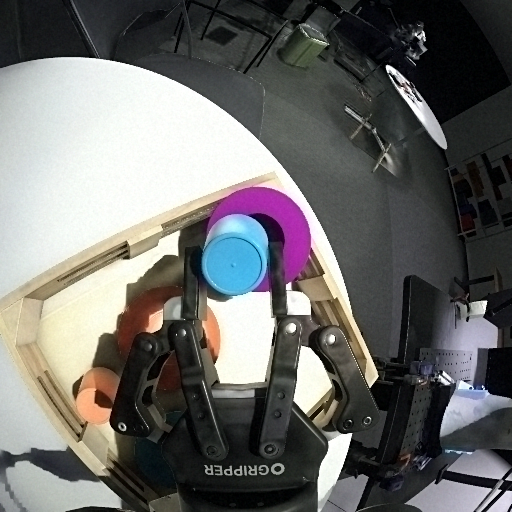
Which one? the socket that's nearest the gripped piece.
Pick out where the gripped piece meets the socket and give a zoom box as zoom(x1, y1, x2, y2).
zoom(160, 130, 310, 280)
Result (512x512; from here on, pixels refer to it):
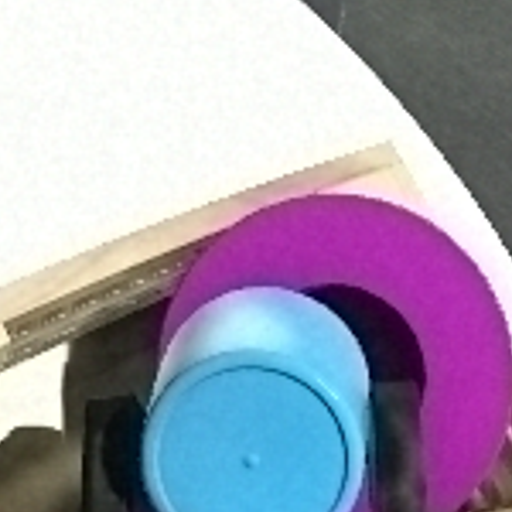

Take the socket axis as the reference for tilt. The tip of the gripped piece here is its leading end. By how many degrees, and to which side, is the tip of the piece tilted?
9° to the left

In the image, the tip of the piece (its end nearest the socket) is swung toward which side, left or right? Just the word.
left

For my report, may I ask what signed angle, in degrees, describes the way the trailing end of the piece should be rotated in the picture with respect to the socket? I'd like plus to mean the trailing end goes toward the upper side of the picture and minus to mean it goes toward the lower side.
+3°
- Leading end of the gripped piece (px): [264, 392]
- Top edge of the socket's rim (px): [331, 283]
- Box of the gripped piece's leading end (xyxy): [159, 287, 369, 494]
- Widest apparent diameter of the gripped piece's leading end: 210 px
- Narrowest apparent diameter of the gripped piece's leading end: 206 px
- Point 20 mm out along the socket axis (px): [320, 387]
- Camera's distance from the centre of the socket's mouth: 19.7 cm
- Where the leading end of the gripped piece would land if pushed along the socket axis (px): [292, 375]
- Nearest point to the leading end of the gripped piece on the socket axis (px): [311, 396]
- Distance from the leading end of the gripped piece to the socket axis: 9.2 mm
